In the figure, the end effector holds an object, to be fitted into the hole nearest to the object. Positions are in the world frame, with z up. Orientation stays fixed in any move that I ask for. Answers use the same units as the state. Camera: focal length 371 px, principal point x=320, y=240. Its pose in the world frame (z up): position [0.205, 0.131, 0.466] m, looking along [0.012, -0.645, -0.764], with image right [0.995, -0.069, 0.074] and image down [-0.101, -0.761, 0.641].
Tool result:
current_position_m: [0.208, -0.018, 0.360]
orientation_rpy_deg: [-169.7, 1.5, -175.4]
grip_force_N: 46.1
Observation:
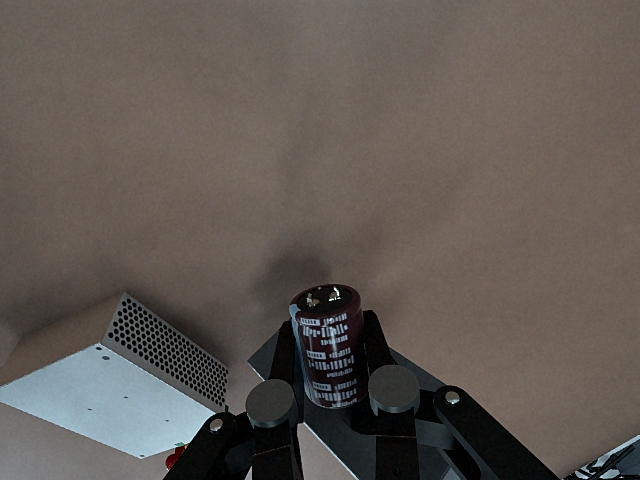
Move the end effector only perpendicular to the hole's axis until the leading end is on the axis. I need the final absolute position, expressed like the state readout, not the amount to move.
[0.219, -0.015, 0.359]

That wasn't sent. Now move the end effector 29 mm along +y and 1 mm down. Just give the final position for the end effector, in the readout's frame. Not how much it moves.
[0.208, 0.011, 0.359]

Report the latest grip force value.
46.1 N
